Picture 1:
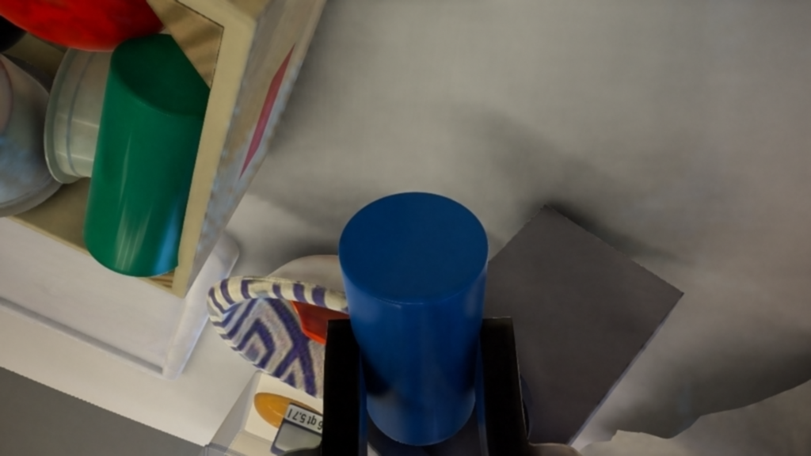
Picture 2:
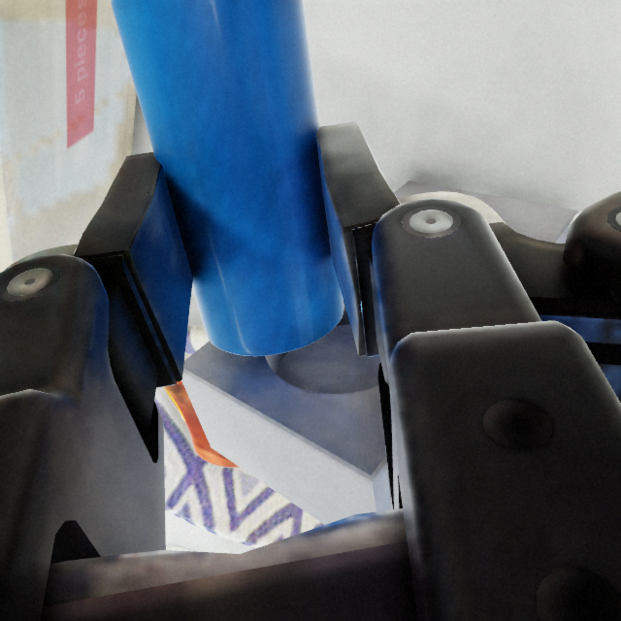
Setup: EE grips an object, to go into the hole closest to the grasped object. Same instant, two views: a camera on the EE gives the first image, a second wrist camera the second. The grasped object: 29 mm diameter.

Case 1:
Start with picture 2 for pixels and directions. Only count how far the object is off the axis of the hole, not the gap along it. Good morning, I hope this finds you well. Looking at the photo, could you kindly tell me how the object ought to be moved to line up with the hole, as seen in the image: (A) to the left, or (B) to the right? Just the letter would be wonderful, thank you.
B

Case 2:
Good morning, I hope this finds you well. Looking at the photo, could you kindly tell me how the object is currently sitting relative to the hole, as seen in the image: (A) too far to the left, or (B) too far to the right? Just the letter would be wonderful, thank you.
A

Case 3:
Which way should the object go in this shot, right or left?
It should go right.

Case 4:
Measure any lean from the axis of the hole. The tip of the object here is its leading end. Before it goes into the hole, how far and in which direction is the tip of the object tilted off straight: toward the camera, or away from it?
9° toward the camera

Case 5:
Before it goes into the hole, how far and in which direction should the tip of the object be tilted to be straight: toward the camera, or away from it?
9° away from the camera

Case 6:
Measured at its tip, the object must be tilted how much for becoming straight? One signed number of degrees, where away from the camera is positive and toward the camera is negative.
+9°

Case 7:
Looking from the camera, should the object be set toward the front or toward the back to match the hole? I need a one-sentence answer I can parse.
It should be set toward the front.
